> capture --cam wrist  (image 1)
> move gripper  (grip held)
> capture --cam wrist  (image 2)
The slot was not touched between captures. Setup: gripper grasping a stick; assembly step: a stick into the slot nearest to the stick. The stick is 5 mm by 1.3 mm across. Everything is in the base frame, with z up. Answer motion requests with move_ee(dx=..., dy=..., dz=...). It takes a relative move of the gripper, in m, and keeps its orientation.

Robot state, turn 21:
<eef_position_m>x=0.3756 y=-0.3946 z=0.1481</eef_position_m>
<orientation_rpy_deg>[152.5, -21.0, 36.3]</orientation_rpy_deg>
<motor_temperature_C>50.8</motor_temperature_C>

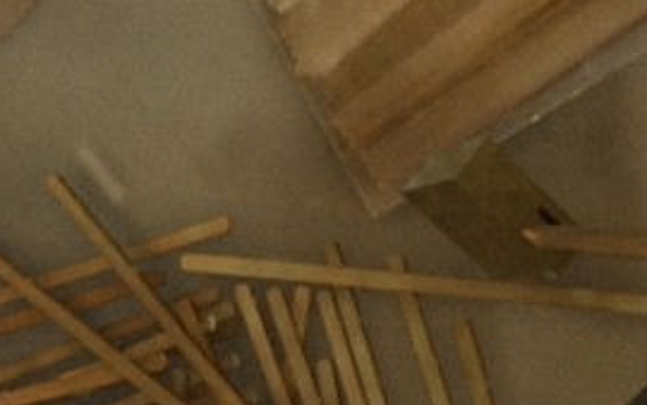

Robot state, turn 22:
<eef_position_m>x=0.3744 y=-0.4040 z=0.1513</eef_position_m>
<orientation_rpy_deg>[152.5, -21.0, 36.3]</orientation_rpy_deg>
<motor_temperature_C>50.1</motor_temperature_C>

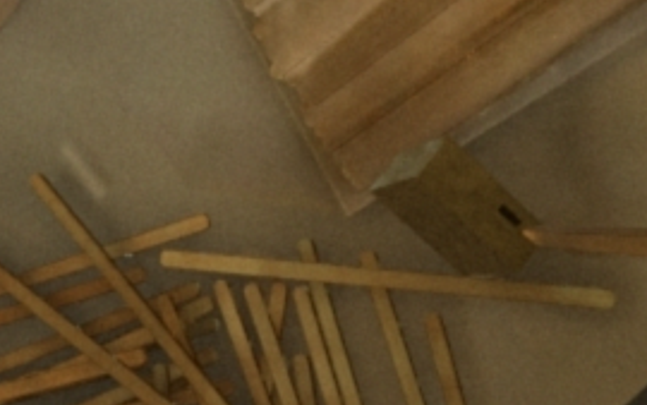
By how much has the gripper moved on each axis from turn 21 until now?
x=-0.0012 y=-0.0094 z=0.0032
